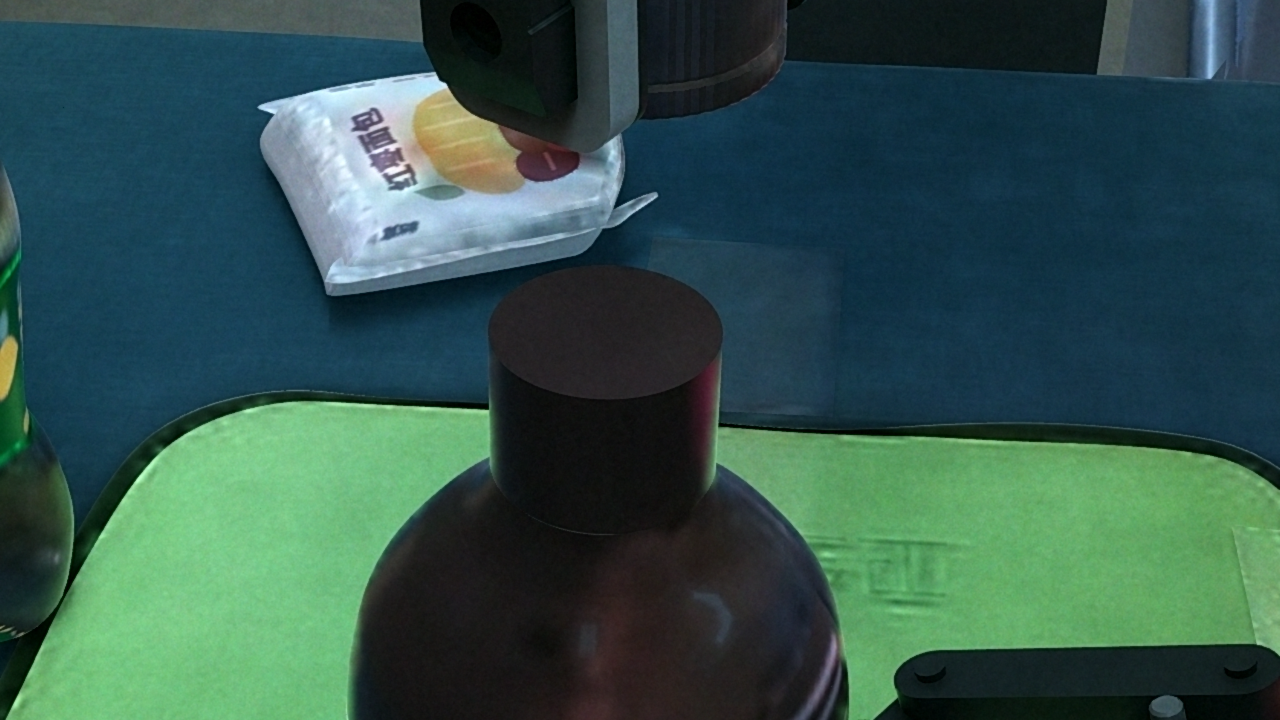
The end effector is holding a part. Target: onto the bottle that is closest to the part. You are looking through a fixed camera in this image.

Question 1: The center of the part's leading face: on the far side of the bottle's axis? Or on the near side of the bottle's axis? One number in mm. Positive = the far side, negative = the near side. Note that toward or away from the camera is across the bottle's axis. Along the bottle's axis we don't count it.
5.2

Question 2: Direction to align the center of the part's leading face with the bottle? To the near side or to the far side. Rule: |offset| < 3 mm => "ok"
near side

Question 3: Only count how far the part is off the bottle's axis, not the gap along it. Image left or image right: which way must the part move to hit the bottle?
Image left

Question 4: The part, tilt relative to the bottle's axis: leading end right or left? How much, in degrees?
0.4° right

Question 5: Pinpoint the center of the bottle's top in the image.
(605, 328)

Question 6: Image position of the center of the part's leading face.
(638, 51)

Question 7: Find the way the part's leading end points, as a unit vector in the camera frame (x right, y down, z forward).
[0.00, 0.81, 0.59]

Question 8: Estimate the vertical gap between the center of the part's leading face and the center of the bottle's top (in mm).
34.1

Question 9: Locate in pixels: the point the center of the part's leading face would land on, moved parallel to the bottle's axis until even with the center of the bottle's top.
(635, 304)
